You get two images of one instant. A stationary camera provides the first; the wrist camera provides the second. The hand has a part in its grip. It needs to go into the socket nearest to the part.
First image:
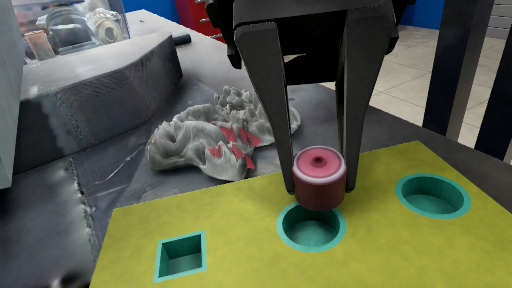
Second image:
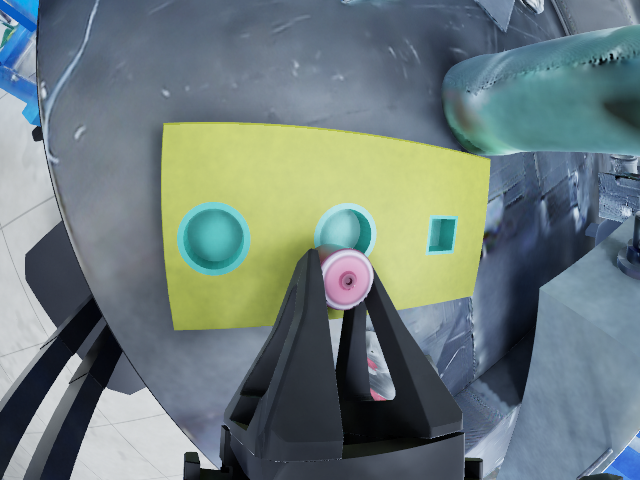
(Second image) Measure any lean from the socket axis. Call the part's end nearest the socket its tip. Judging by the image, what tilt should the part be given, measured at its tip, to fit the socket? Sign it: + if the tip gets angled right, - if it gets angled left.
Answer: 2°

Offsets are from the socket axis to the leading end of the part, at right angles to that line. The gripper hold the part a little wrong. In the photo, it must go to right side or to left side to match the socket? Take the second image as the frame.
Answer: Right side

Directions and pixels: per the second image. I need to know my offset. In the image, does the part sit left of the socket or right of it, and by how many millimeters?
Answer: Left of it, 10.5 mm

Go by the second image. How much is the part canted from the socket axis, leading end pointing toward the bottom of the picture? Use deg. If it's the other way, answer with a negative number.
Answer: 7

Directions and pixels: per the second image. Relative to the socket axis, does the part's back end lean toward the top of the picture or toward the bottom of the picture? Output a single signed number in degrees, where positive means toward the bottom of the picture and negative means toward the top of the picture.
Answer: -7

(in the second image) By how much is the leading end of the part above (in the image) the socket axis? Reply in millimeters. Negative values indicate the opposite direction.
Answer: -14.4

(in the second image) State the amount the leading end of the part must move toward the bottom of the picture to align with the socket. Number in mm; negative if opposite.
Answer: -14.4
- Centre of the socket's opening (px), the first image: [310, 223]
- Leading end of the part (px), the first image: [319, 190]
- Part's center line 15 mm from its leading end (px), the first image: [318, 169]
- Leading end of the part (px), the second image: [328, 271]
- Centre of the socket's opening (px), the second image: [346, 236]
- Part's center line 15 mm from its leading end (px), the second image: [342, 278]
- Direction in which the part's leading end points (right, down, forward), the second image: [-0.34, -0.09, 0.93]
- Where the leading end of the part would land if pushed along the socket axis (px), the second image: [325, 268]
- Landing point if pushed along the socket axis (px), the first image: [319, 197]
